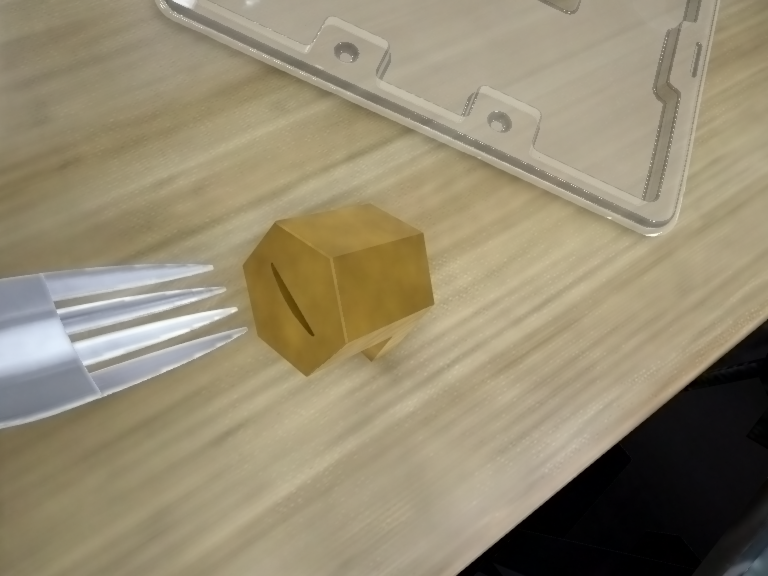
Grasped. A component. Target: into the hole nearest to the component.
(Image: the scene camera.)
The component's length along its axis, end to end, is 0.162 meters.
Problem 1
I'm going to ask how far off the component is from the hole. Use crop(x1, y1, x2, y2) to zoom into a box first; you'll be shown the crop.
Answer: crop(0, 30, 460, 490)
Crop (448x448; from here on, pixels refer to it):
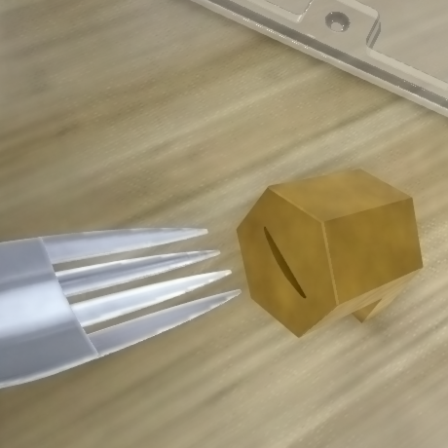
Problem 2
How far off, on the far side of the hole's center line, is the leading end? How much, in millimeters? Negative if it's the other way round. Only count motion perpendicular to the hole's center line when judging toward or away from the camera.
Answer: -6
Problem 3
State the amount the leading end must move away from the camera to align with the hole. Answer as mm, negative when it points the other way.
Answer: 6
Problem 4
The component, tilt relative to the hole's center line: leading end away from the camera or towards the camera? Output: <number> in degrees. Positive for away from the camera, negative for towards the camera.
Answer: 3
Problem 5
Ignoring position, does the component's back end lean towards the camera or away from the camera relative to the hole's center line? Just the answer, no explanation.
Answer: Towards
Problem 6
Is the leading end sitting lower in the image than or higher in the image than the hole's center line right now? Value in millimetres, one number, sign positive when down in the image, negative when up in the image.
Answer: -5
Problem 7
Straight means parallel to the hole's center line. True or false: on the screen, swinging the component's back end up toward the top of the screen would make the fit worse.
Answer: True
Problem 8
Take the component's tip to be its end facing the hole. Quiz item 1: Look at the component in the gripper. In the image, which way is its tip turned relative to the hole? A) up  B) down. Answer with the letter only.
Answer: B
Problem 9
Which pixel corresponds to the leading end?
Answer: (225, 261)
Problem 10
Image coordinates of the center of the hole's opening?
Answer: (282, 264)
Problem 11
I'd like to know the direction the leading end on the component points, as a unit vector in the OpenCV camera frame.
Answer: [0.61, -0.19, 0.77]
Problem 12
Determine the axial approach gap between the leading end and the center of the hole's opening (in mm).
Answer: 20 mm
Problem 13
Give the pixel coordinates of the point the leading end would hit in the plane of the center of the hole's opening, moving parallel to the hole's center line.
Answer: (290, 242)
